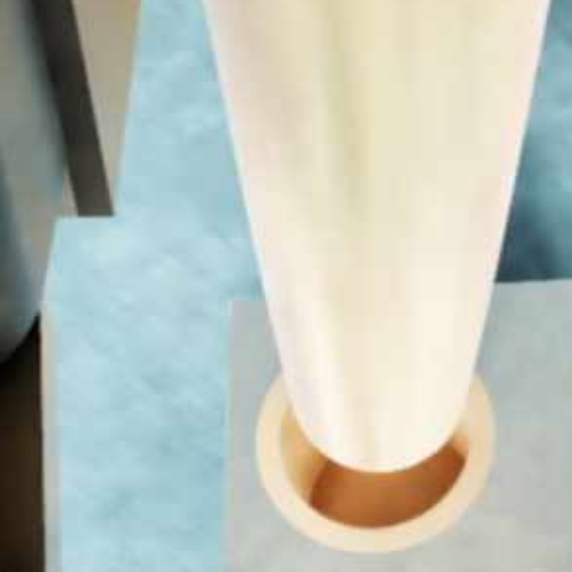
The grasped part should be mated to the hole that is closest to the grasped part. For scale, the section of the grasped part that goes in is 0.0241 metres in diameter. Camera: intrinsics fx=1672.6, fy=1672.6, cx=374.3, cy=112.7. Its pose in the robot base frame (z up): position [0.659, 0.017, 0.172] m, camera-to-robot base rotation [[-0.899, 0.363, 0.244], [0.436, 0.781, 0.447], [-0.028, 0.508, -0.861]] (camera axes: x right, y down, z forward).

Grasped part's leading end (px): [378, 385]
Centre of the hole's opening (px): [374, 435]
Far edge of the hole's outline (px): [352, 350]
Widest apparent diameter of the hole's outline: 193 px
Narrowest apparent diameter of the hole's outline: 179 px
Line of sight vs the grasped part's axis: 15 degrees
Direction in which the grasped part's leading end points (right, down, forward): [0.00, 0.41, 0.91]
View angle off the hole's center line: 23 degrees
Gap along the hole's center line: 15.5 mm
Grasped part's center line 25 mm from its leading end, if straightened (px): [356, 301]
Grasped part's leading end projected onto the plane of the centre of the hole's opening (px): [389, 430]
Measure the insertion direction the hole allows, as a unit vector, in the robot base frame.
[0.31, 0.84, -0.45]
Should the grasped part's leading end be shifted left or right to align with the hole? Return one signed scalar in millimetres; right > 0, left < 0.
-2.2
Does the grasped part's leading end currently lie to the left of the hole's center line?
No
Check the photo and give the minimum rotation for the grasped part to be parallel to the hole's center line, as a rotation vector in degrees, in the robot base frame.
[9, -1, 5]
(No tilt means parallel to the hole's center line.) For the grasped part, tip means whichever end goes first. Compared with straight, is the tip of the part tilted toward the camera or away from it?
The tip is tilted 10° away from the camera.
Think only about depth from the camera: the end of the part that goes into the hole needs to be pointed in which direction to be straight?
Toward the camera
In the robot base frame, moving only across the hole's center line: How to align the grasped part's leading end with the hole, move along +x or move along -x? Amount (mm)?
+x, 2.1 mm
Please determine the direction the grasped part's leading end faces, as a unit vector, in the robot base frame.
[0.37, 0.73, -0.57]
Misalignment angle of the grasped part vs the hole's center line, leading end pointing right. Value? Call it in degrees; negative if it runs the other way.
-4
